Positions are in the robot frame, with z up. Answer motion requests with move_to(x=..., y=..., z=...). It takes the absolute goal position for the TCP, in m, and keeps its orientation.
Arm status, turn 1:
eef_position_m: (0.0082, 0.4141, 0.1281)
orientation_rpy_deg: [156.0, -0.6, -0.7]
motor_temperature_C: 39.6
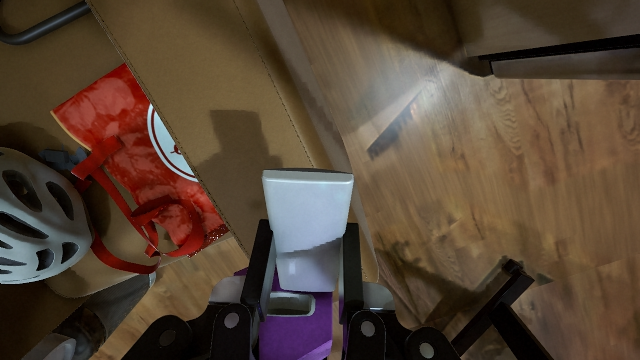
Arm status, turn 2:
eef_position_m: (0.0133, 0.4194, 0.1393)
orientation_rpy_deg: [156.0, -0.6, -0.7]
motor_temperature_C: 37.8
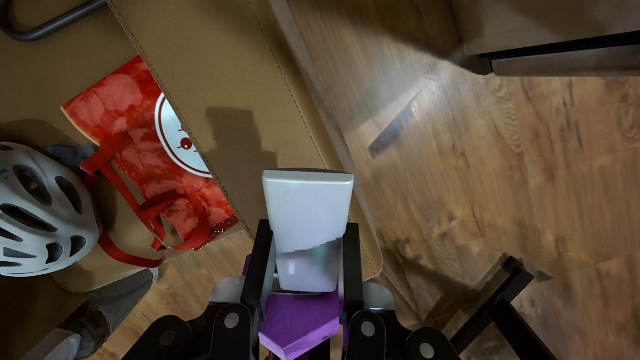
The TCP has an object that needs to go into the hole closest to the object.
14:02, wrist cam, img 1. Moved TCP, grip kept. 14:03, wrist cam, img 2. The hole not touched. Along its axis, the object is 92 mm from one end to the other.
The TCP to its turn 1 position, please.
move_to(x=0.0082, y=0.4141, z=0.1281)

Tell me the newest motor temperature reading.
37.8 C
